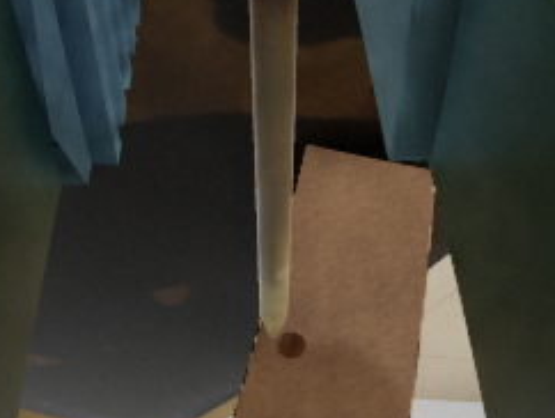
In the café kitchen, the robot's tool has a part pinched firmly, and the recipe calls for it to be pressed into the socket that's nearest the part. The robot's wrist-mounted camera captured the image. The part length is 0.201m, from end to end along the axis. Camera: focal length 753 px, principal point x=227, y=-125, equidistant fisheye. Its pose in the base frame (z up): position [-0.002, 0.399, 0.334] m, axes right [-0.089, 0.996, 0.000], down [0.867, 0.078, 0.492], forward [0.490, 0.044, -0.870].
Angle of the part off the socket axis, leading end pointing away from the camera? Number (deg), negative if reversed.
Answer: 5.8
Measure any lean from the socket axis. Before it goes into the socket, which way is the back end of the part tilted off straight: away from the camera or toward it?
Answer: The back end is tilted 5.8° toward the camera.
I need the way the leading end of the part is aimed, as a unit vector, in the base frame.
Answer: [0.99, 0.14, -0.06]
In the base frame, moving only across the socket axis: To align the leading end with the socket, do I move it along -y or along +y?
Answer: +y
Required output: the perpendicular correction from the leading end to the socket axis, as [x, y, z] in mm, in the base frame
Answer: [0.0, 4.9, 0.4]
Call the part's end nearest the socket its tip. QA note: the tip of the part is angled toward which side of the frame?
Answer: Right
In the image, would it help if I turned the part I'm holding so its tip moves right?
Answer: No
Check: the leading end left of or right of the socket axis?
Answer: left
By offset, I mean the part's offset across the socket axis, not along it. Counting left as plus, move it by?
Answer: -5 mm
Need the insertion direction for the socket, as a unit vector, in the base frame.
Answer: [1.00, 0.00, 0.00]
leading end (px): x=273, y=334
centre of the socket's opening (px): x=290, y=345
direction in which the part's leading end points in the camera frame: [0.05, 0.84, 0.54]
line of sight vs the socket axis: 26.6°
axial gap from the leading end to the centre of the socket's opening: 5 mm
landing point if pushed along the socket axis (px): x=270, y=343
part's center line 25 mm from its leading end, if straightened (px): x=290, y=283
